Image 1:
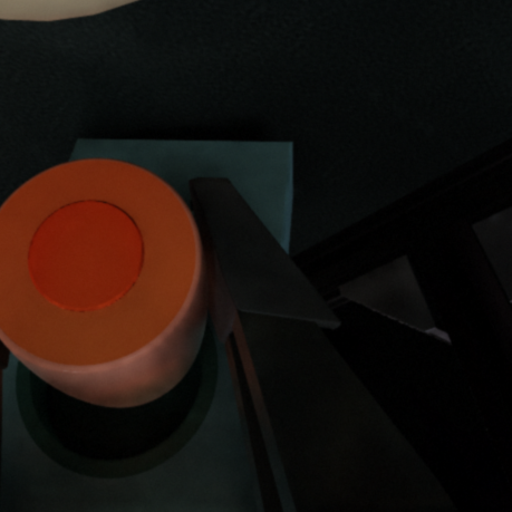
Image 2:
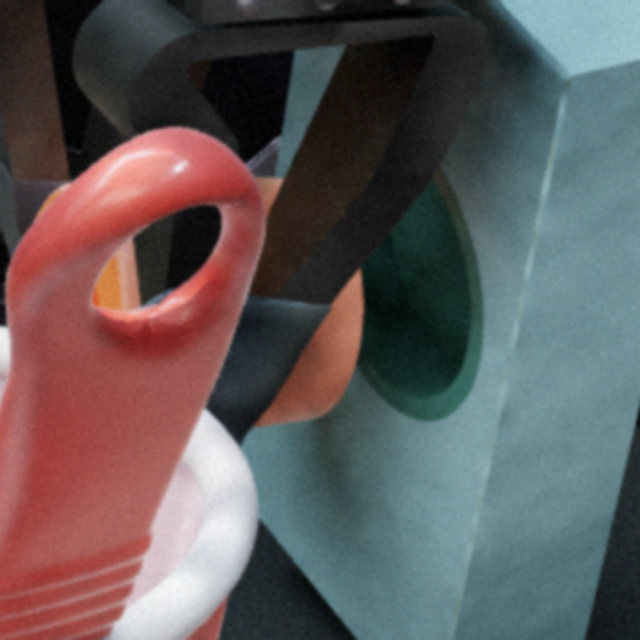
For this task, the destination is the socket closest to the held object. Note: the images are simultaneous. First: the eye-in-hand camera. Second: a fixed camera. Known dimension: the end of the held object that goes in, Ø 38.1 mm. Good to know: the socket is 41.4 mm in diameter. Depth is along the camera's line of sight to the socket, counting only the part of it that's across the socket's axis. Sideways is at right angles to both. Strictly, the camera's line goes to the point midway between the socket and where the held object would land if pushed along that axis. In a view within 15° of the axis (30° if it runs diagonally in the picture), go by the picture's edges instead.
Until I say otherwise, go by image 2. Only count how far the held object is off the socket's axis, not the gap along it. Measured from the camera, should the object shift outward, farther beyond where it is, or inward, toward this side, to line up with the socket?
Inward

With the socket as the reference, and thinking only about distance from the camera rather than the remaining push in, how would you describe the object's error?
Further from the camera than the target

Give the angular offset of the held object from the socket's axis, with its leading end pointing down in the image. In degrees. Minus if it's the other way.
12

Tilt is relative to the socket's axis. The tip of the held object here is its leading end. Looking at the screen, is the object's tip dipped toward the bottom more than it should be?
Yes
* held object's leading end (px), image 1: (120, 320)
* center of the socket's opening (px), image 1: (113, 364)
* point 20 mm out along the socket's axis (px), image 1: (90, 328)
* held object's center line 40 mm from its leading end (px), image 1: (85, 253)
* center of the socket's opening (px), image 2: (395, 266)
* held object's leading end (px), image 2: (308, 300)
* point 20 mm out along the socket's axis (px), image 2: (282, 295)
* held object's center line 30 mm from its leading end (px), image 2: (129, 305)
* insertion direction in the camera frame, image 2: [0.85, -0.23, 0.47]
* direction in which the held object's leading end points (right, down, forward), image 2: [0.88, -0.03, 0.48]
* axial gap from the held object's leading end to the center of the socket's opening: 12.7 mm
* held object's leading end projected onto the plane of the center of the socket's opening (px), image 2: (378, 281)
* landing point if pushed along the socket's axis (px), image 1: (132, 344)
